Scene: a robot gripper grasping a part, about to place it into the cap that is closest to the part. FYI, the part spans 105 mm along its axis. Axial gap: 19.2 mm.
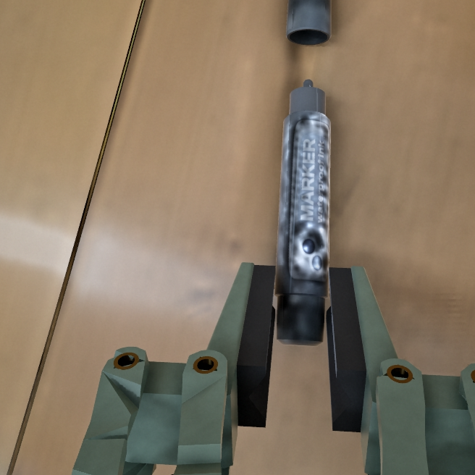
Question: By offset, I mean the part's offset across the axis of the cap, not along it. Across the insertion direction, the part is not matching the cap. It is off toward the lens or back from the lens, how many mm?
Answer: Toward the lens, 3.0 mm.
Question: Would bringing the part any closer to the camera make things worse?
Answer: Yes
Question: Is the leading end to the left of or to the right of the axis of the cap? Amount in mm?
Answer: right, 0.5 mm
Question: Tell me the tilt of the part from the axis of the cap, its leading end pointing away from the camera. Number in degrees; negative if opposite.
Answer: 14
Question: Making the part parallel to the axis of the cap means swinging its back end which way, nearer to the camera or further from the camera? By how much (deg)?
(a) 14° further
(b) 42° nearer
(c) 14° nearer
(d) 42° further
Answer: a
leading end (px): (308, 79)
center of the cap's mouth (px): (308, 37)
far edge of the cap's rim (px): (308, 44)
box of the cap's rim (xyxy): [289, 29, 327, 44]
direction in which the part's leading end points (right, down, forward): [0.05, -0.95, 0.31]
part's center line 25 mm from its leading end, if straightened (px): (306, 139)
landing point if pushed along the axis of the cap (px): (309, 34)
